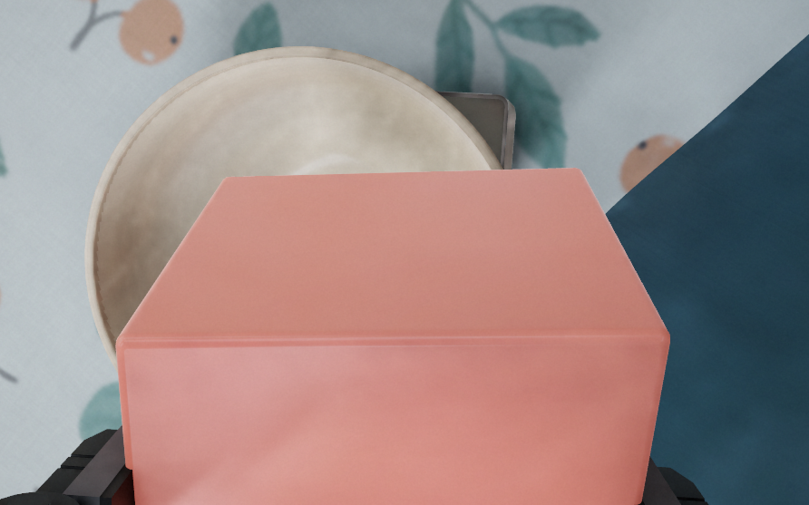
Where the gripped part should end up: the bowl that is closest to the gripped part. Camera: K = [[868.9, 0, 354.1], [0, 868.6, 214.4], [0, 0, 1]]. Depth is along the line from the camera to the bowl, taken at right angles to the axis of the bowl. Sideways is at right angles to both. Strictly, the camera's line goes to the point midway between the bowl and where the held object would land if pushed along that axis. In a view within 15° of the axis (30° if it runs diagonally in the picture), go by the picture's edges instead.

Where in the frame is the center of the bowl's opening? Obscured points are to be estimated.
(301, 278)
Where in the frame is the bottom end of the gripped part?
(391, 334)
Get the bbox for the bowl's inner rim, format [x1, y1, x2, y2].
[95, 58, 520, 479]
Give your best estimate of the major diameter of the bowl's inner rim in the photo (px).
431
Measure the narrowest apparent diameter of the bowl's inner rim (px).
413
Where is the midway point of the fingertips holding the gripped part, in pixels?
(382, 472)
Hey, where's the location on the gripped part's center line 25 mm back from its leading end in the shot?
(387, 399)
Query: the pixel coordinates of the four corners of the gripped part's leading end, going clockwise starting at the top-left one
(221, 151), (582, 168), (540, 494), (231, 473)
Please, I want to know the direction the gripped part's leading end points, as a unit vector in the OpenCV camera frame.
[0.07, -0.36, 0.93]
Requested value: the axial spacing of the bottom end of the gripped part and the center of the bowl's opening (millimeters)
37.6
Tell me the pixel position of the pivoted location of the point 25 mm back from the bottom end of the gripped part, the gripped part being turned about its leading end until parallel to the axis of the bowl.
(380, 377)
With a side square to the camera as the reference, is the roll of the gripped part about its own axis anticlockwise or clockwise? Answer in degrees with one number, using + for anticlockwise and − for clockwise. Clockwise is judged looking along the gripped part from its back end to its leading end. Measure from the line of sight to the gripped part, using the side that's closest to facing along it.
1
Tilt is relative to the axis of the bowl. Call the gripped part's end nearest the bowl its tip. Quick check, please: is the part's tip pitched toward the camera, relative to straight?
Yes
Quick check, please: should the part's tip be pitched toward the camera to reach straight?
No
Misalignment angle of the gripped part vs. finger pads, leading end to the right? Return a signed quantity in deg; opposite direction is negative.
0
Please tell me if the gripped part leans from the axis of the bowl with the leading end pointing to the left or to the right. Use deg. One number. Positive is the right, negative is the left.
-7
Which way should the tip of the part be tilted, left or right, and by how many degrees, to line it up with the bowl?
Right, 7 degrees
